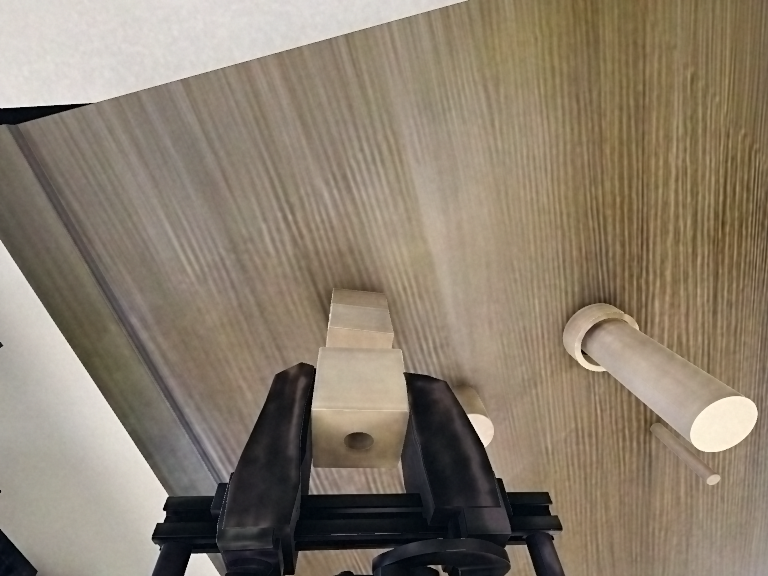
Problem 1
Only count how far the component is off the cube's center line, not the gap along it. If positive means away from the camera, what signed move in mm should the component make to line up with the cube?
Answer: +9.7 mm
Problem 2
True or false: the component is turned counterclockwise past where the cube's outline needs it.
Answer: True
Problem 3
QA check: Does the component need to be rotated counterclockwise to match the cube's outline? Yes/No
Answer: No
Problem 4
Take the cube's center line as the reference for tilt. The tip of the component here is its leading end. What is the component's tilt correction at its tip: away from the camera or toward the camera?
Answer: The tip needs 14° away from the camera.
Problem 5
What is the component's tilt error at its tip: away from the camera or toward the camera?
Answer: The tip is off by 14° toward the camera.
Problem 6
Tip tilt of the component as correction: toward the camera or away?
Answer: As correction, the tip should be tilted 14° away from the camera.
